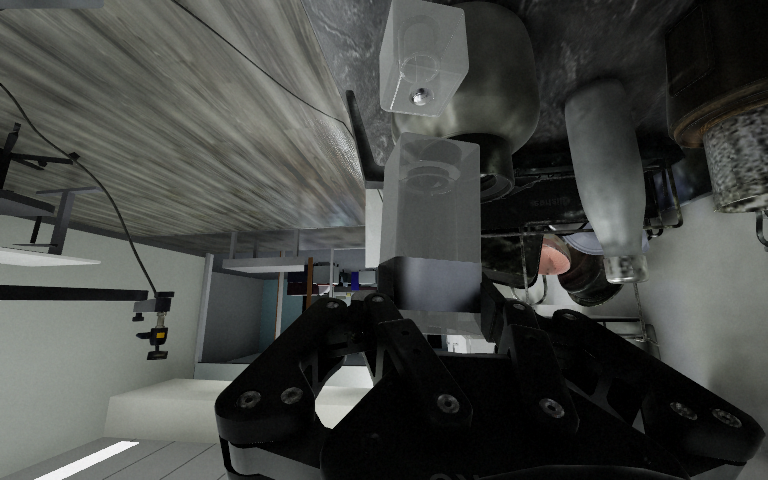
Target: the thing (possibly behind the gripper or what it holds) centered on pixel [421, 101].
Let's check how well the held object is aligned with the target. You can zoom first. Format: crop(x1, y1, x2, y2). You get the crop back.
crop(350, 70, 530, 250)
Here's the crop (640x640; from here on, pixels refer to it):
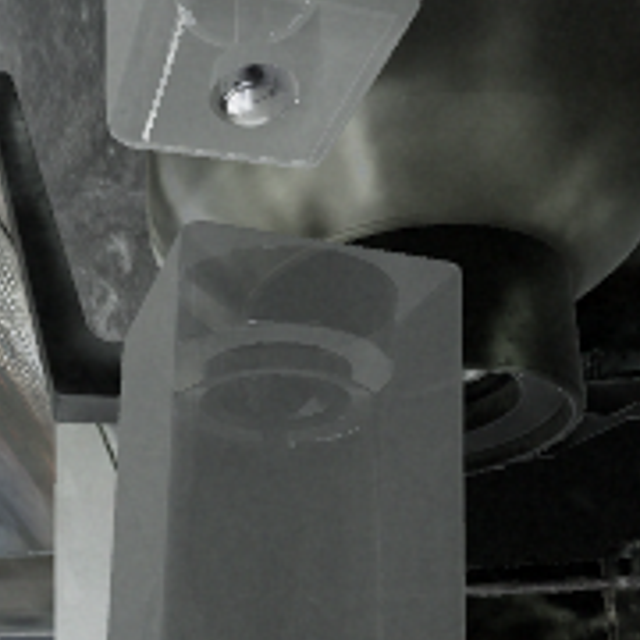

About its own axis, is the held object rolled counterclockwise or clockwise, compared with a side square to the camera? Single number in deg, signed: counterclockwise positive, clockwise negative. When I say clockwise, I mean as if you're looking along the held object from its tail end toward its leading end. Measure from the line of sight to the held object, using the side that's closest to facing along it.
-20
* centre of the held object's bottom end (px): (278, 306)
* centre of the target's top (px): (254, 110)
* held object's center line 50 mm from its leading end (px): (270, 582)
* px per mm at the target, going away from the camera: 3.7
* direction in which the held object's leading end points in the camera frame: [0.05, -0.98, 0.19]
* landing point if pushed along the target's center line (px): (268, 119)
